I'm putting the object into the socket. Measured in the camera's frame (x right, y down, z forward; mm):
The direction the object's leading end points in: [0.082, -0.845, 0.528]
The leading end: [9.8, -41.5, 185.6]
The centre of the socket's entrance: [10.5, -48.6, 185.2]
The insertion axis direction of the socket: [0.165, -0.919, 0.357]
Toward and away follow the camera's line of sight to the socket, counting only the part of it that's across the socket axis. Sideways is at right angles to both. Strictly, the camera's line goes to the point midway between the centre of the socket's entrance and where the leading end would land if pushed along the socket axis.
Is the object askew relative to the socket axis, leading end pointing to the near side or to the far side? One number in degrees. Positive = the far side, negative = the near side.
11
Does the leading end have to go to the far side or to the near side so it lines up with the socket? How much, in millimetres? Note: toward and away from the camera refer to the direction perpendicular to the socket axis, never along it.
2.9 mm to the near side
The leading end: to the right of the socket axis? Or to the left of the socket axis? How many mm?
0.5 mm right
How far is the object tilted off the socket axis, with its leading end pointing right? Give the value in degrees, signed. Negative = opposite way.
-4
